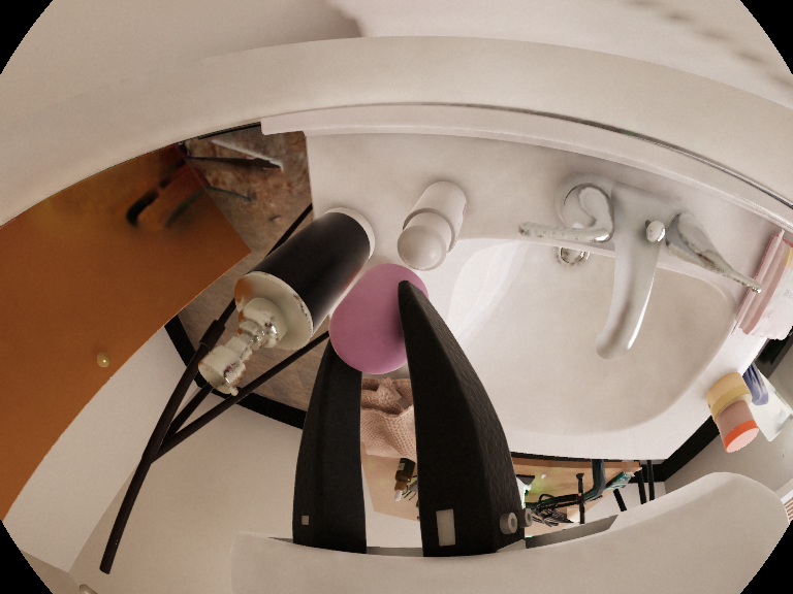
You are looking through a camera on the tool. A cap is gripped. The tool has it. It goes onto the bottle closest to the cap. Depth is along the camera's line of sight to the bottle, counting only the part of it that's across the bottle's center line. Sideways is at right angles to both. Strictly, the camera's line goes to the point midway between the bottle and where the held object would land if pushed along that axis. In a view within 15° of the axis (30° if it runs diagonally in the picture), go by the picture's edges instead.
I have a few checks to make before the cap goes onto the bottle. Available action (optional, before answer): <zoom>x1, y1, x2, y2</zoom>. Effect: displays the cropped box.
<zoom>320, 210, 470, 360</zoom>
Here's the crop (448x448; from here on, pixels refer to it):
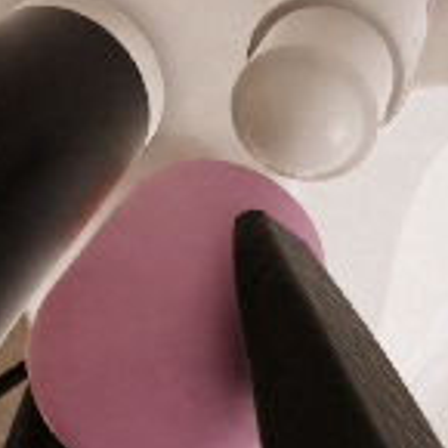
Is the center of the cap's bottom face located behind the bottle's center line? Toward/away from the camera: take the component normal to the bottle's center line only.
yes
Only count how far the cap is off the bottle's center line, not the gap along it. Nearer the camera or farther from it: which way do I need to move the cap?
Nearer the camera.
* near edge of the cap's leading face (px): x=260, y=171
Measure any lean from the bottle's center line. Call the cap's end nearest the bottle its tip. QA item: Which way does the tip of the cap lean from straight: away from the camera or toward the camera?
The tip leans 5.5° away from the camera.
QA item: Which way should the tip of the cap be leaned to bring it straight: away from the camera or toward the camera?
The tip should be leaned 5.5° toward the camera.
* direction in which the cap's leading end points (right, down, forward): [0.25, -0.47, 0.84]
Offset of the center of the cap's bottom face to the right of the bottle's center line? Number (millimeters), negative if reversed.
-2.2
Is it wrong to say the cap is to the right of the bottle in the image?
Yes
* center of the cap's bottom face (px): x=216, y=261
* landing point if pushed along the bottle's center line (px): x=266, y=164
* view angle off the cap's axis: 32.9°
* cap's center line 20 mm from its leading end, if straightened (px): x=177, y=336
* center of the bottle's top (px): x=291, y=140
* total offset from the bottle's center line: 7.5 mm
